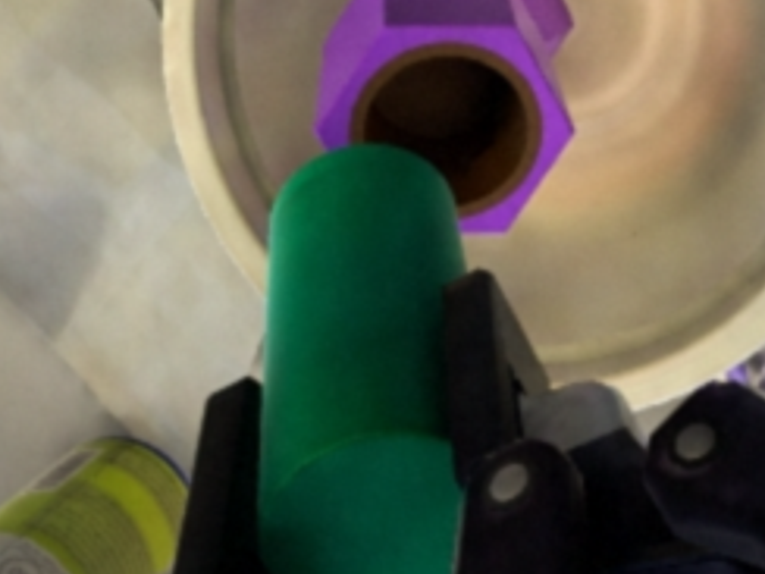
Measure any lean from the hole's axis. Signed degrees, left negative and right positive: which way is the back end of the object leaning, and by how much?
+3°
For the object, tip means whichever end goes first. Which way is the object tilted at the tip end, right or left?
Left
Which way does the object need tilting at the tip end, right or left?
Right
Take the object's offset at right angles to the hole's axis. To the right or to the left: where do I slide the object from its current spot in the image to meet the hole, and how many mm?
To the right, 14.6 mm
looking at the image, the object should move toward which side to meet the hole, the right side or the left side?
the right side
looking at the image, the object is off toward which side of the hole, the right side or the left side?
the left side
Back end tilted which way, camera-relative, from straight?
Away from the camera.
